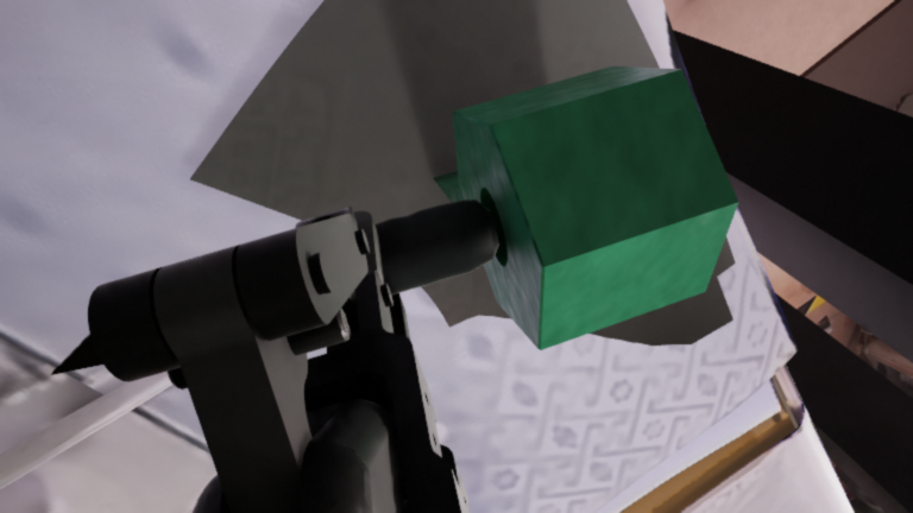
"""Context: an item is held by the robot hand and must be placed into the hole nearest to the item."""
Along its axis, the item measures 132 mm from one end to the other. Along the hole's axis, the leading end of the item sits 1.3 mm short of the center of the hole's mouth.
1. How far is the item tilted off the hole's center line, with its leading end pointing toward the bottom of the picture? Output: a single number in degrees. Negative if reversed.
2
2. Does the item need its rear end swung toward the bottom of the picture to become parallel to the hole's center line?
Yes
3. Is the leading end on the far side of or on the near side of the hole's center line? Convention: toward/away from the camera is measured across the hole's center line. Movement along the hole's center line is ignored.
Near side
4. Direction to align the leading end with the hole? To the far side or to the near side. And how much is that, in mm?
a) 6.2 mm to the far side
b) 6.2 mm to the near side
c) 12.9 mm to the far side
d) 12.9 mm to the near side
a
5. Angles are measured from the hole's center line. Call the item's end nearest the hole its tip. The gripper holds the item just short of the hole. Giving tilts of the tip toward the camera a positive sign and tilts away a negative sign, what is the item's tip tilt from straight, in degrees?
+7°
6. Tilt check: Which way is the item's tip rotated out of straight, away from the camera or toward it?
The tip is rotated 7° toward the camera.
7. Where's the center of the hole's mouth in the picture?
[493, 227]
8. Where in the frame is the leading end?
[494, 228]
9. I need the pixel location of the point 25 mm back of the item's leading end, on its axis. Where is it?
[410, 251]
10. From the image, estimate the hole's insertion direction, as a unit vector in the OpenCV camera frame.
[0.94, -0.30, 0.17]
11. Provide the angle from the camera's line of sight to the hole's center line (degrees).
77 degrees
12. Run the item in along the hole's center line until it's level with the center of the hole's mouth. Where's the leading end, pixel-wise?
[498, 226]
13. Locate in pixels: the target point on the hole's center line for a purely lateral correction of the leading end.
[489, 228]
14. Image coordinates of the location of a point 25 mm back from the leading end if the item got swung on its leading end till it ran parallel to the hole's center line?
[412, 254]
